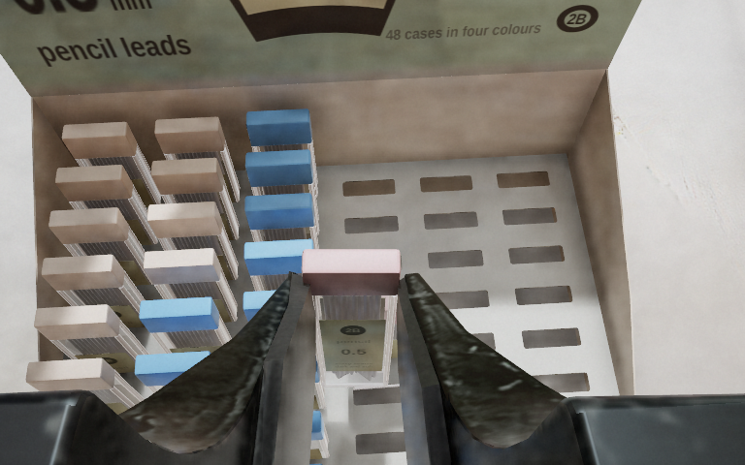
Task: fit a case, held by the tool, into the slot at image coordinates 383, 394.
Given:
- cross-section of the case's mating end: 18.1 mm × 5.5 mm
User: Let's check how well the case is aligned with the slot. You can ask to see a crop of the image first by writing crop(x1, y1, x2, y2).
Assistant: crop(260, 230, 460, 430)
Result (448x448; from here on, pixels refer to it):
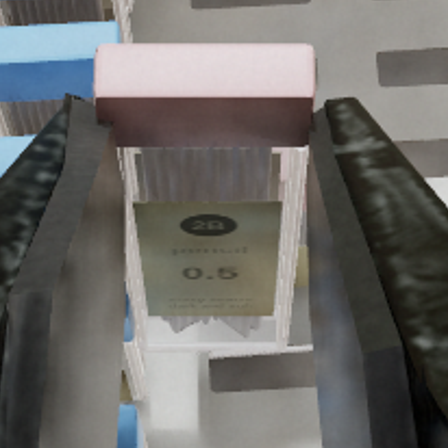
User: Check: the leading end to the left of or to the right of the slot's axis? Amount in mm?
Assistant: 8.1 mm left
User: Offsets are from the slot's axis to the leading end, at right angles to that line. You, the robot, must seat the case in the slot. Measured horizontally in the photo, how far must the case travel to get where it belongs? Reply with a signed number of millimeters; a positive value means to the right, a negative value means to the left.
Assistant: +8.1 mm
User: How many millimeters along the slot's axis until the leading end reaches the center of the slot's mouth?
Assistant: Unclear from nearly end-on: about 3 to 27 mm. A look from the side would help.
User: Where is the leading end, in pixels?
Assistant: (211, 331)
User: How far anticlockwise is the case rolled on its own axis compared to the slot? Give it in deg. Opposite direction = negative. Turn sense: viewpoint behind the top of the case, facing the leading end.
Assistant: -3
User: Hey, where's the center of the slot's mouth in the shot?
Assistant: (276, 367)
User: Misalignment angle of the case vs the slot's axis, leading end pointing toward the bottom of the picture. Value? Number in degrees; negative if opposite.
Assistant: +1
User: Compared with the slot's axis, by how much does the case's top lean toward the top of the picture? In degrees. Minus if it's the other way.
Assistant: +1
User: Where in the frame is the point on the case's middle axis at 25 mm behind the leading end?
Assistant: (210, 262)
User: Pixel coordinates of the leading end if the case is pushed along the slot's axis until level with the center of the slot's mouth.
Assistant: (214, 370)
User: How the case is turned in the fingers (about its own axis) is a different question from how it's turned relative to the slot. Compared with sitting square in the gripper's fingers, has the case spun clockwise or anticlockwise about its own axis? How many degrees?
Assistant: 1 deg clockwise
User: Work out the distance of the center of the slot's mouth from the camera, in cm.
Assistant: 22.5 cm
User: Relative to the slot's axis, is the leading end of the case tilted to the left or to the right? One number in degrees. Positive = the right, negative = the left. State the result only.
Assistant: -1
